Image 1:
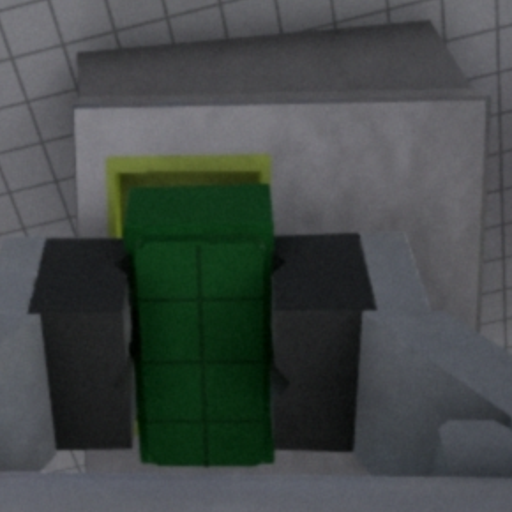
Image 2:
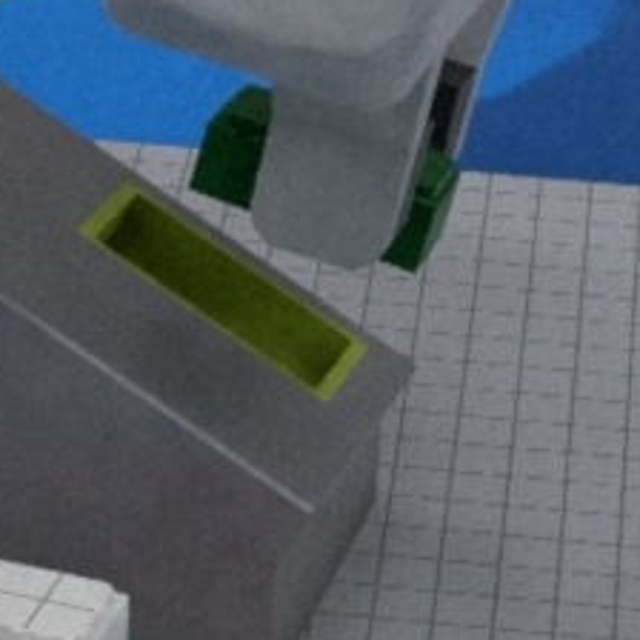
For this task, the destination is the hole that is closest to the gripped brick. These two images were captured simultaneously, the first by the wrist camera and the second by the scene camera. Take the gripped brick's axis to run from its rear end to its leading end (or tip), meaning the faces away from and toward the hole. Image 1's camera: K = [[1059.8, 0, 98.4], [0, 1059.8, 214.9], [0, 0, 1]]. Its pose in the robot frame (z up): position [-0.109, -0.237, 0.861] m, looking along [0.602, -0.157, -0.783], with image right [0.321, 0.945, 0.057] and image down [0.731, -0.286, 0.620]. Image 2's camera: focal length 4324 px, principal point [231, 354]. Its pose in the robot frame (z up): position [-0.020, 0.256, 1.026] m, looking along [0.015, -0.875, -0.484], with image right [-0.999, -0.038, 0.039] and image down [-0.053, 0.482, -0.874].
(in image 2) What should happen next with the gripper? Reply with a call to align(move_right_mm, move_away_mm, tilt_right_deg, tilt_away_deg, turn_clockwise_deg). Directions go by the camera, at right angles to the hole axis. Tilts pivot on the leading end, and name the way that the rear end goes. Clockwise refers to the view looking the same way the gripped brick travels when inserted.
align(-4.4, 2.2, 15, -1, 1)

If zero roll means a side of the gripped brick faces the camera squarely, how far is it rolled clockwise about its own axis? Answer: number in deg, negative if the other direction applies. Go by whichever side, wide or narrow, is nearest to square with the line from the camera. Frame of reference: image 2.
8
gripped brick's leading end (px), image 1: [203, 306]
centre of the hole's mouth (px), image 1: [189, 299]
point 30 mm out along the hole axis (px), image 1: [186, 380]
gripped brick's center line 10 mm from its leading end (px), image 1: [202, 354]
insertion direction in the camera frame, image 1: [0.10, -0.21, 0.97]
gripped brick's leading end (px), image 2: [315, 212]
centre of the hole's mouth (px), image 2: [225, 290]
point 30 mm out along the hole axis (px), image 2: [338, 114]
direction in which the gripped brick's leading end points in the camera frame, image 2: [-0.27, 0.87, 0.40]
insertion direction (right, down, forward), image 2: [-0.49, 0.75, 0.44]
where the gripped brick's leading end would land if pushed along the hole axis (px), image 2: [249, 313]
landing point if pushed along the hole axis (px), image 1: [203, 267]

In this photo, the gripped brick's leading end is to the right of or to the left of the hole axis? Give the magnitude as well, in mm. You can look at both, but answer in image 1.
right, 1.8 mm
